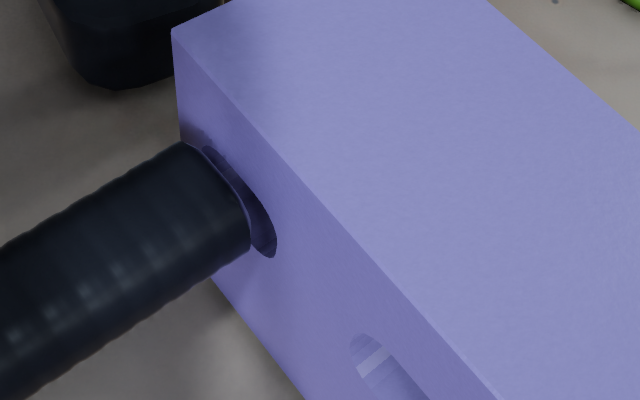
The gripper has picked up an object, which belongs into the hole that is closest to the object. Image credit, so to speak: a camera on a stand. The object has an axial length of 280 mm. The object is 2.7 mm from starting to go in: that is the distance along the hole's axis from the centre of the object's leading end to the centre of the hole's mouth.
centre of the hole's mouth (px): [237, 202]
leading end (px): [219, 191]
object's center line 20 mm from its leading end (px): [145, 239]
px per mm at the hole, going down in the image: 4.3
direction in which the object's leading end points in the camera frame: [0.76, -0.52, 0.38]
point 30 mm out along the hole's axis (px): [124, 271]
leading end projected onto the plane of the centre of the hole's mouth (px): [229, 185]
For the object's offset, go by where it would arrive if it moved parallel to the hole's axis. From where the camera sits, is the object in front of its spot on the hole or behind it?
in front
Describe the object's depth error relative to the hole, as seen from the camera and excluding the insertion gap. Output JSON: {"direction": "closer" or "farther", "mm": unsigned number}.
{"direction": "closer", "mm": 1.5}
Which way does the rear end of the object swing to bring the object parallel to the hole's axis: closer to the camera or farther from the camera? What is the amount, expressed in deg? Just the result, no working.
1.2° closer
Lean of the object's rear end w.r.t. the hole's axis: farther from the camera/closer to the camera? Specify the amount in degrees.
1.2° farther
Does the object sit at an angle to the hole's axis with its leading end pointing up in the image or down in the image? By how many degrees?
1.5° up
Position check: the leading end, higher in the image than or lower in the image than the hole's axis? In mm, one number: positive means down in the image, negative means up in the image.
-4.3
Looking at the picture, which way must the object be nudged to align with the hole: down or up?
Down
